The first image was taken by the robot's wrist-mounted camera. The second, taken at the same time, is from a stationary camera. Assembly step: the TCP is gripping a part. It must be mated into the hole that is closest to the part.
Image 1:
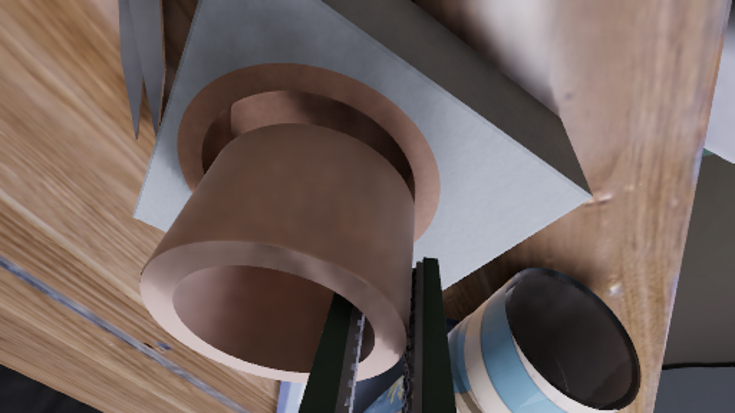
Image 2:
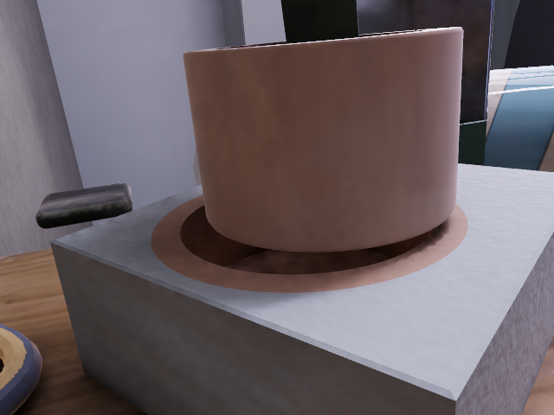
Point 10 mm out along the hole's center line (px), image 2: [303, 186]
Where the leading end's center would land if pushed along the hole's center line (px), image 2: [327, 212]

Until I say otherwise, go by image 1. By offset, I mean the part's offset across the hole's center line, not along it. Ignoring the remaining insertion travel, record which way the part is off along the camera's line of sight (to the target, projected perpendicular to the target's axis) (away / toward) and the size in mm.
Away, 6 mm

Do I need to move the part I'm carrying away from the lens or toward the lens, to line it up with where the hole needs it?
I need to move it toward the lens.
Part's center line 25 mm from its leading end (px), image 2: [323, 124]
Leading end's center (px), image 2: [327, 200]
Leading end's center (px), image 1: [312, 210]
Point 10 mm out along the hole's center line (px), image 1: [301, 207]
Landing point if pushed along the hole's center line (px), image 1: [314, 203]
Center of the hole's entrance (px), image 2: [305, 215]
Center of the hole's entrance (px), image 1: [308, 188]
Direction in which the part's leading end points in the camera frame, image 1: [0.13, -0.69, 0.71]

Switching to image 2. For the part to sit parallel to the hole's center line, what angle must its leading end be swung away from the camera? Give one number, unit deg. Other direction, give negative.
0

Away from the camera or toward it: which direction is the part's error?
Away from the camera.
